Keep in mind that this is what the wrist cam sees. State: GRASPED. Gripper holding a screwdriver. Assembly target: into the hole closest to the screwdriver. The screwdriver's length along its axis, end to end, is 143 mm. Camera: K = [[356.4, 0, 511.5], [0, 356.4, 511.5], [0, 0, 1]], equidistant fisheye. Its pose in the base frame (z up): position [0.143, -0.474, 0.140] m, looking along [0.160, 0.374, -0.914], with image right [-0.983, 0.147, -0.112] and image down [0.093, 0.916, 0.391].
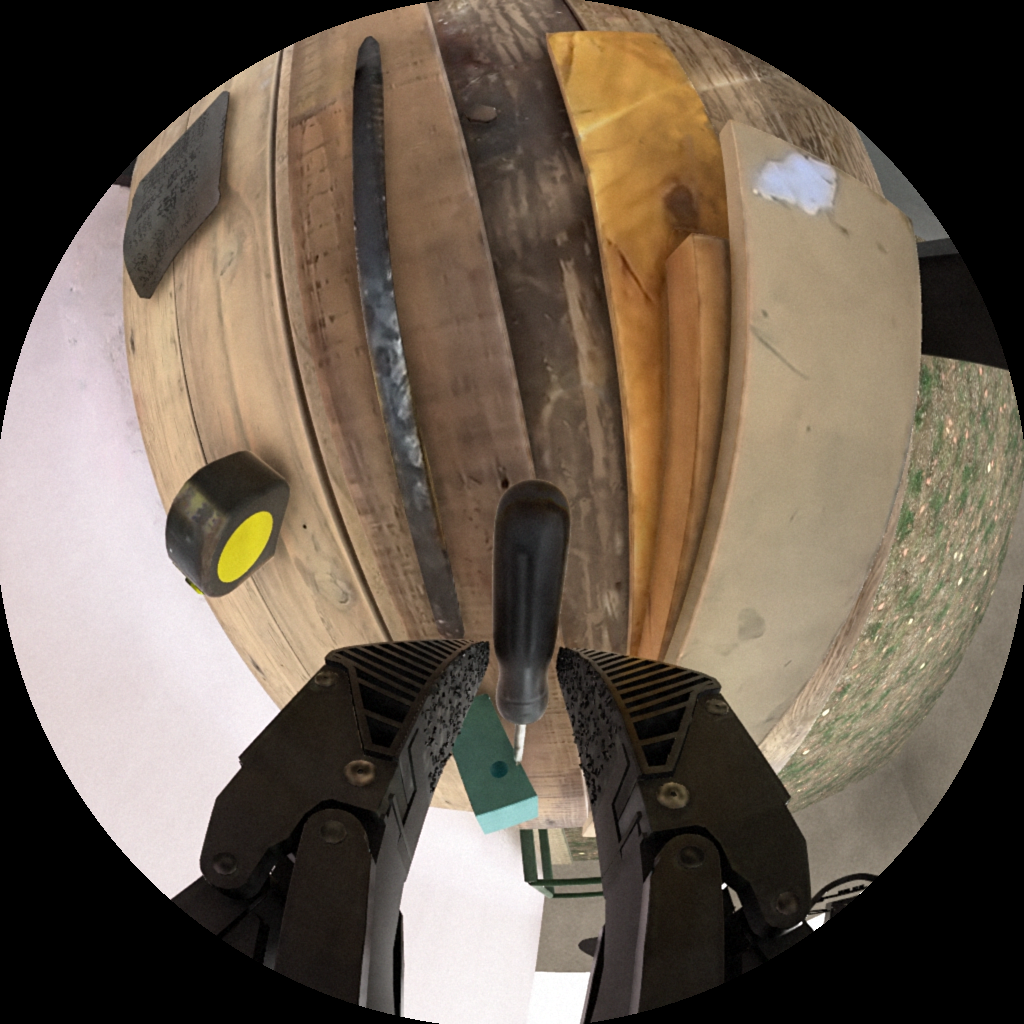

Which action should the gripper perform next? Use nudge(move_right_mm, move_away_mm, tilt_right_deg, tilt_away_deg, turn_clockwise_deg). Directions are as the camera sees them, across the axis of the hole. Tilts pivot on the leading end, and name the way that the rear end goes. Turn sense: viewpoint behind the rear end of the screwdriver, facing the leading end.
nudge(-9.0, -0.6, -5, 2, 0)
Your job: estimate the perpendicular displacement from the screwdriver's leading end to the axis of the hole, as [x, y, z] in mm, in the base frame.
[8.5, -0.7, 2.9]
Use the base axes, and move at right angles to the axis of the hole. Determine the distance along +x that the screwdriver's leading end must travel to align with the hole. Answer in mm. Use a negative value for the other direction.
9
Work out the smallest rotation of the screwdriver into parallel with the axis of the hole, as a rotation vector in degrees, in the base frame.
[1, 0, 5]
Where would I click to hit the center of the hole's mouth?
(499, 769)
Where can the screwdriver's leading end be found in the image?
(517, 764)
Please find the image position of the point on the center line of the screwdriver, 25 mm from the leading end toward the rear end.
(519, 742)
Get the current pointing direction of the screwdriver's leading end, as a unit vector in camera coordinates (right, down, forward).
[-0.03, 0.91, 0.41]
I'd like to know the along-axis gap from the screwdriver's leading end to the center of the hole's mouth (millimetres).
1 mm
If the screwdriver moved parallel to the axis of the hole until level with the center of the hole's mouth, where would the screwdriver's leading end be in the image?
(517, 765)
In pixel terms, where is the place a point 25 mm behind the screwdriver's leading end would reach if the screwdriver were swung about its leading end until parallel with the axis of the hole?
(514, 741)
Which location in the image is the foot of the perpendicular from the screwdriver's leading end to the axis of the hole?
(499, 768)
